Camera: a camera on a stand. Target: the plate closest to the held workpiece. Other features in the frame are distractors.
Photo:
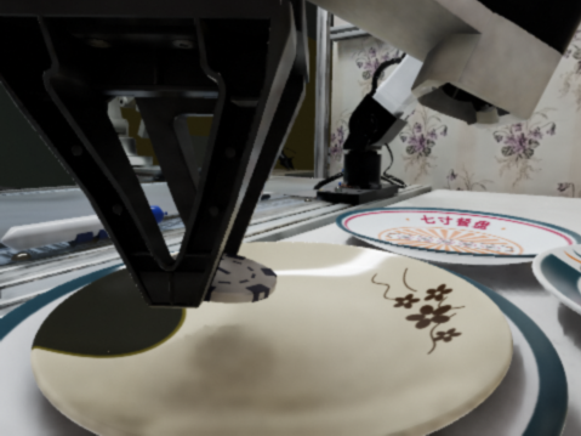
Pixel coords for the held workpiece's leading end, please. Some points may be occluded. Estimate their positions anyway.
(219, 278)
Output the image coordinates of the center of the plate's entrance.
(283, 289)
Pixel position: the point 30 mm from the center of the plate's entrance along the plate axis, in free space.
(283, 212)
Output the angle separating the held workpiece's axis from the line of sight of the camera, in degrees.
69°
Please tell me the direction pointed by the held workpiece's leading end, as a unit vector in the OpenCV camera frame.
[-0.20, 0.97, 0.13]
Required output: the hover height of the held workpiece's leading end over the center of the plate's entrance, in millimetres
9.2 mm
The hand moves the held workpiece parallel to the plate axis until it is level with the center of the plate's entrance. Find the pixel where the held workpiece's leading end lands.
(220, 304)
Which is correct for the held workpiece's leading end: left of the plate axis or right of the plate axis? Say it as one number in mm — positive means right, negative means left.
-22.7
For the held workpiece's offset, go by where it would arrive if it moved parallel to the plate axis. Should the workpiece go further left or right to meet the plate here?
right
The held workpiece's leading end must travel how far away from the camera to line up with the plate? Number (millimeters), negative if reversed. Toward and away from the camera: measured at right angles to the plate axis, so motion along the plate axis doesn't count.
10.5
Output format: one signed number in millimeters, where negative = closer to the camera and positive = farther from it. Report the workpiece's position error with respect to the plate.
-10.5
